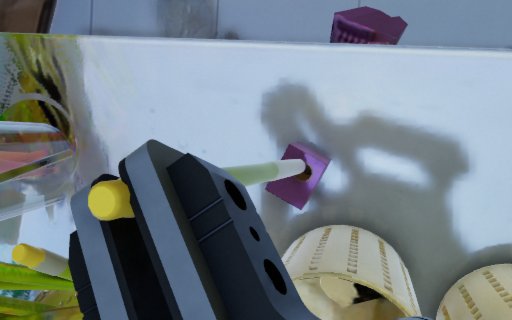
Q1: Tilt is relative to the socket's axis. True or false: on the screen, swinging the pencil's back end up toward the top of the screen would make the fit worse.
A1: True
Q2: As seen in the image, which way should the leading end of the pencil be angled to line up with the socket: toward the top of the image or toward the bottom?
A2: top
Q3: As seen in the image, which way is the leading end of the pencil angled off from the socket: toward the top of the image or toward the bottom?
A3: bottom
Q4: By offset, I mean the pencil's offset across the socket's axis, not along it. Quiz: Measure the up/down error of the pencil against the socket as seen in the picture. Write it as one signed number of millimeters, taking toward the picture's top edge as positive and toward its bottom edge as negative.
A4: +3.9 mm
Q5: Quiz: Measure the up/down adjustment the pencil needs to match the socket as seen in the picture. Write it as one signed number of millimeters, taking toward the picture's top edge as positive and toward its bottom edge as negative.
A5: -3.9 mm
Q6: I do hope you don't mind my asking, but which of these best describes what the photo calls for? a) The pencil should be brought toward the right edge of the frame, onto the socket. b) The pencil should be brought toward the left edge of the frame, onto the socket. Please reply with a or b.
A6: a
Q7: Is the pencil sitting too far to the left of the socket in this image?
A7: Yes
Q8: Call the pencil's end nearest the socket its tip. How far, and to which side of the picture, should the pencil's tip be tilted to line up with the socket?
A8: 3° to the left
